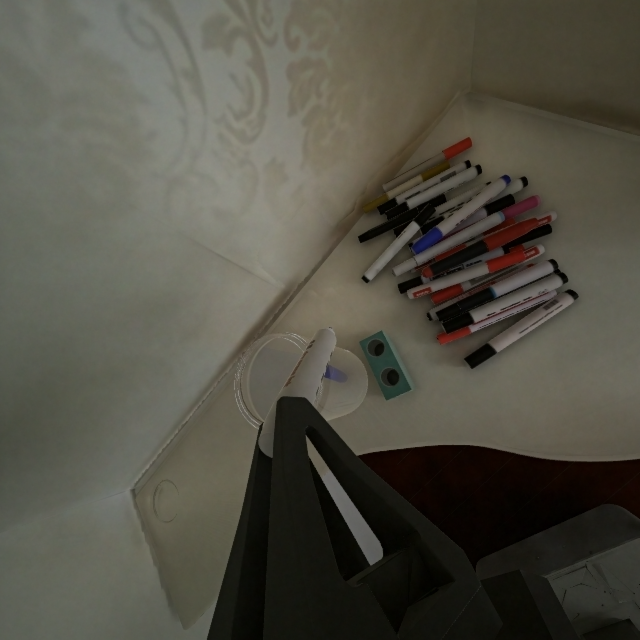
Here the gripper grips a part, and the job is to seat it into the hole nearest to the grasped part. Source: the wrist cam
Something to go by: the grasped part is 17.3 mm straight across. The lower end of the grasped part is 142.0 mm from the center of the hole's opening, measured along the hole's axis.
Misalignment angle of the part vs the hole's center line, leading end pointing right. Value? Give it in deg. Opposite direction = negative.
-9
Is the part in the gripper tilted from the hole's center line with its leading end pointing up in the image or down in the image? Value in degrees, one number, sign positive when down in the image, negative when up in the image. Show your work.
Leading end at [330, 328]
50 mm back along its center line: [316, 356]
If it were straight, that would be at [301, 314]
The difference has a component of 40.7 px down in the image
At about 1.54 px/mm, that's 40.7 / 1.54 = 26.4 mm
Its rear end leans asin(26.4 / 50) = 32° that way, so its leading end points up in the image
So: -32
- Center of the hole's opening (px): [375, 347]
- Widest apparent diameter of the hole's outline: 17 px
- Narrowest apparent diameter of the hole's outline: 17 px
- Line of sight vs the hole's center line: 15°
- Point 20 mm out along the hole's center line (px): [372, 345]
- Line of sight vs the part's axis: 23°
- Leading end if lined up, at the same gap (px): [335, 327]
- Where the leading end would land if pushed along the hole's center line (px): [372, 348]
